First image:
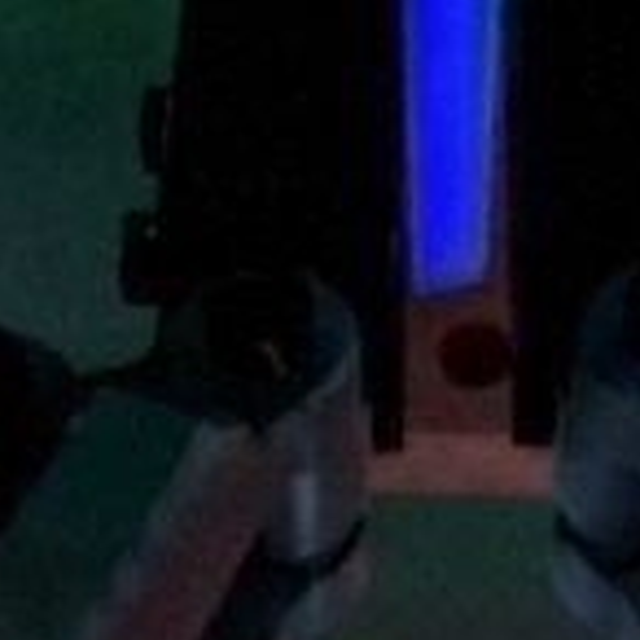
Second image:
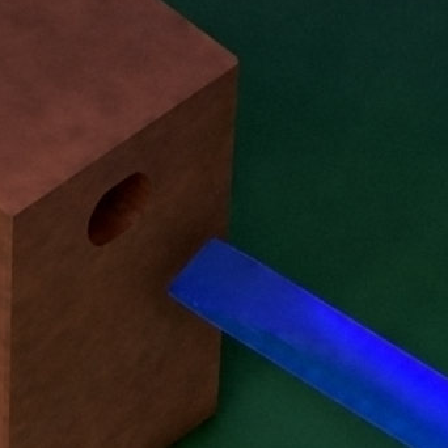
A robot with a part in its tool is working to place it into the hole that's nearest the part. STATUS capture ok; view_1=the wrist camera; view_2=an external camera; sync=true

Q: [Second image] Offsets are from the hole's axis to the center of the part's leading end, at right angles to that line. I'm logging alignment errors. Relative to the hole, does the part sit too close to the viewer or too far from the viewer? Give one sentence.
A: It sits too far from the viewer.

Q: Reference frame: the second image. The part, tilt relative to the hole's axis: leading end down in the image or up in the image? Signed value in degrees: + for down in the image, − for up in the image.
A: 6

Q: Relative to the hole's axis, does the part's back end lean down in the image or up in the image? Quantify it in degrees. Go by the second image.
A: Up, 6°

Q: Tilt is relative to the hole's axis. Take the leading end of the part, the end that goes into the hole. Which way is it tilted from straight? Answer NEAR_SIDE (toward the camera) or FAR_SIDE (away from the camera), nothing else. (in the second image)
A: NEAR_SIDE

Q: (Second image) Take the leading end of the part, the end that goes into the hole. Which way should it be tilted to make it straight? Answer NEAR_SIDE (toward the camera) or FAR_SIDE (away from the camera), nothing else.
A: FAR_SIDE
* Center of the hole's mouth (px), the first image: (475, 354)
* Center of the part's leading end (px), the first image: (448, 285)
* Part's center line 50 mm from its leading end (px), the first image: (450, 95)
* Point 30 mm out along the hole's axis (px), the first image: (511, 259)
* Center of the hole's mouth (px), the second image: (119, 209)
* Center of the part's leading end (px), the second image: (189, 264)
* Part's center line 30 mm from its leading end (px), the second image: (408, 400)
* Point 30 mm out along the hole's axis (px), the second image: (317, 363)
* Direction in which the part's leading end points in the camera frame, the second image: [-0.77, -0.49, 0.40]
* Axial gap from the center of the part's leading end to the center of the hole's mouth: 0.69 cm
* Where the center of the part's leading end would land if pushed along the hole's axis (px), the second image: (145, 229)
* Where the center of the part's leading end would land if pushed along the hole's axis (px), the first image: (442, 306)

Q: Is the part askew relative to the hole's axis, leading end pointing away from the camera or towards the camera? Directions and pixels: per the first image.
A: Away
